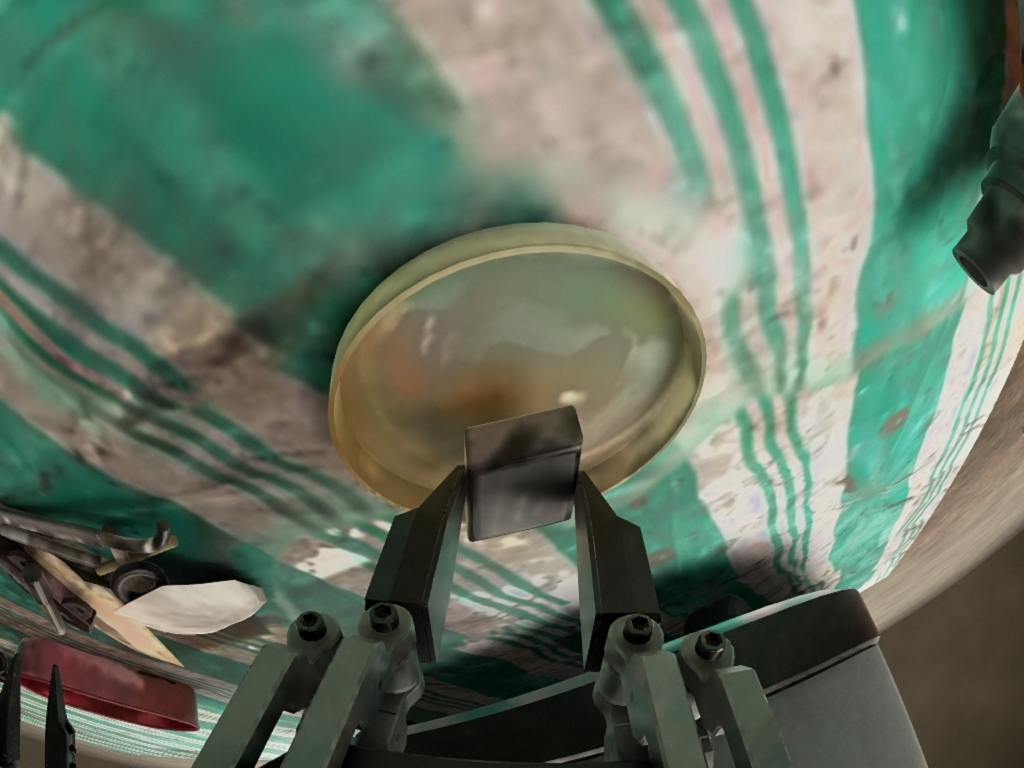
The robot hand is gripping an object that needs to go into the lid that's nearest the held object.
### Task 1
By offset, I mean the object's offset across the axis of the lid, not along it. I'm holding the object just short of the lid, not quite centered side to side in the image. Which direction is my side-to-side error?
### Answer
Leftward.
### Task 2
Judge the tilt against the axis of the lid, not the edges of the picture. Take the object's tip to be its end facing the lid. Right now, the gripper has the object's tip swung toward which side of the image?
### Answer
Right
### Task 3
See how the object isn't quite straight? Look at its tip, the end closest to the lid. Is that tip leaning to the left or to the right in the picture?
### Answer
Right
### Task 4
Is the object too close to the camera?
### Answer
No.
